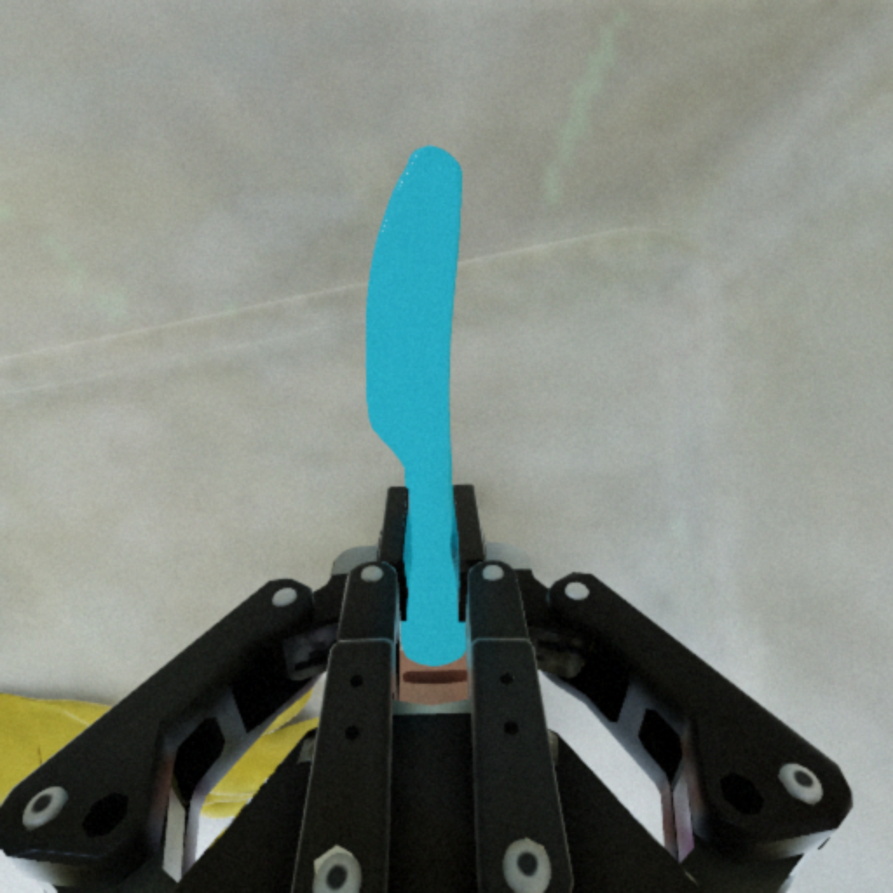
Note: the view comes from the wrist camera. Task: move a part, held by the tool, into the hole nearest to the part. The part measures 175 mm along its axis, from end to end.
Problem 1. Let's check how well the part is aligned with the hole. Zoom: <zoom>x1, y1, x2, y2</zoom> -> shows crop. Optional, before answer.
<zoom>290, 460, 570, 740</zoom>
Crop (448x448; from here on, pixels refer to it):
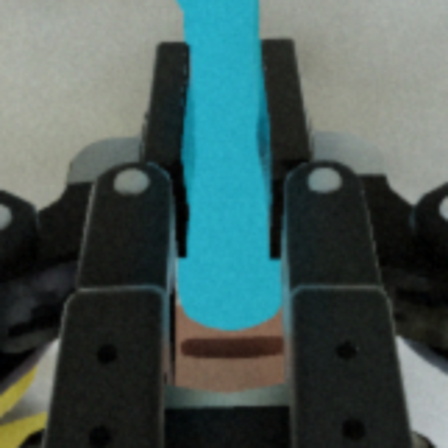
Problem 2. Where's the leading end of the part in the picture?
x=232, y=323
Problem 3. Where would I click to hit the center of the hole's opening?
x=235, y=347
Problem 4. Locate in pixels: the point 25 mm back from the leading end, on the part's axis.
x=229, y=253
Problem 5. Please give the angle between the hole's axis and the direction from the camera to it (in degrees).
48
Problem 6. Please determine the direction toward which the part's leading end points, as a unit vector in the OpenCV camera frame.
[0.01, 0.87, 0.50]
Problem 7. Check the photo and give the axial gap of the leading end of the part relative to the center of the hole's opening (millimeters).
4.7
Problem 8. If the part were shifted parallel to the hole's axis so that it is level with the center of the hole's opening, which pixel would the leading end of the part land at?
x=232, y=338
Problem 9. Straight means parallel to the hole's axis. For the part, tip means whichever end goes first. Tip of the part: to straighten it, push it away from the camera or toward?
Toward
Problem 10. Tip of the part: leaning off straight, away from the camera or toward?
Away
